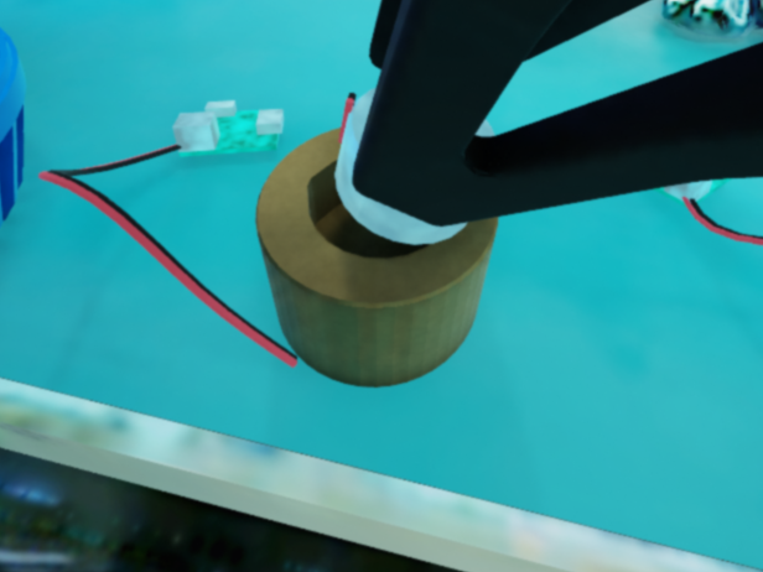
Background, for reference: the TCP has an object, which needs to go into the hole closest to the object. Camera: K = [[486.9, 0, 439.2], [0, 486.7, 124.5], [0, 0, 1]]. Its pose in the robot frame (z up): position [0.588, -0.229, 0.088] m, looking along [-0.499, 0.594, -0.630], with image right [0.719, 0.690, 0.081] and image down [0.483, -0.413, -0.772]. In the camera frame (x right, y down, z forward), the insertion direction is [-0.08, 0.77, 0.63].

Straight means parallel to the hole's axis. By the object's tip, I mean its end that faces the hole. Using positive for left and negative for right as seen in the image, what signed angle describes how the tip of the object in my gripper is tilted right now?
11.9°
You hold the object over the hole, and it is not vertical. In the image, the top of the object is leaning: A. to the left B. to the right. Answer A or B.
B
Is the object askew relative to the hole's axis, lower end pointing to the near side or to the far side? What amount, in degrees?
far side, 4.8°
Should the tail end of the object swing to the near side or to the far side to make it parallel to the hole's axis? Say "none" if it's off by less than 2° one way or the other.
far side
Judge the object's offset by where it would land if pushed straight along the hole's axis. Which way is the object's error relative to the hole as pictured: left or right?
Right
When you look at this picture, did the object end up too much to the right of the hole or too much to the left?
right
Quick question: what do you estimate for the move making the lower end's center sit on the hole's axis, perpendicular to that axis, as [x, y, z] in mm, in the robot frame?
[-2.8, -3.5, 0.0]
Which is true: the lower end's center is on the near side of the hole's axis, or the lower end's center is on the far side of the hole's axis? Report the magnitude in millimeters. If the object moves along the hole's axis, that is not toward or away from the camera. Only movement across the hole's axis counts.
0 mm
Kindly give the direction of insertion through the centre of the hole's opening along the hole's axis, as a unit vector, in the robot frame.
[0.00, 0.00, -1.00]
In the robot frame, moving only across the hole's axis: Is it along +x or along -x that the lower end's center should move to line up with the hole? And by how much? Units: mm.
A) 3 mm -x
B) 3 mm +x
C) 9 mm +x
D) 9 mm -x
A
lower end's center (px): (408, 180)
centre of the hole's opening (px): (380, 196)
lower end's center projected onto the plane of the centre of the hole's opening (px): (407, 194)
